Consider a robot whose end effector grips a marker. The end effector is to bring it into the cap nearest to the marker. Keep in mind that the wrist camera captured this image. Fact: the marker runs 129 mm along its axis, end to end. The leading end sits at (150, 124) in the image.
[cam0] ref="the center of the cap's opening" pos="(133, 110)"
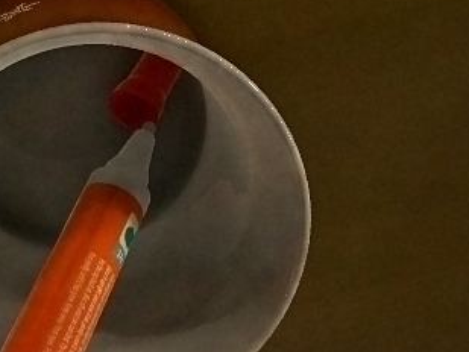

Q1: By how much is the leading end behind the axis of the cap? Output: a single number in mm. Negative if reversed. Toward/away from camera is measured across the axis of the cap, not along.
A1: -3.7
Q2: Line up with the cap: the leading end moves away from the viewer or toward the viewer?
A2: Away
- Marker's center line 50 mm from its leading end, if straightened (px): (69, 262)
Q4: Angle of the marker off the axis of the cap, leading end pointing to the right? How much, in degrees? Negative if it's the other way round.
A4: -4
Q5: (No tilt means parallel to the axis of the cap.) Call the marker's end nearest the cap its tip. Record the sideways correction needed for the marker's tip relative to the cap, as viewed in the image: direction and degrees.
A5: Right, 4°
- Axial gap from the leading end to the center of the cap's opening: 4.4 mm
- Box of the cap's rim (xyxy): [112, 93, 154, 127]
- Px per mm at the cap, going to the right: 3.5
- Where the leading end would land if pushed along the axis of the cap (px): (156, 114)
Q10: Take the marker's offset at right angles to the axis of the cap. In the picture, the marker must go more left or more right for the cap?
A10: More left
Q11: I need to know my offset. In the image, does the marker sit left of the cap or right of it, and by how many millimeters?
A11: Right of it, 6.2 mm
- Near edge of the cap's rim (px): (140, 97)
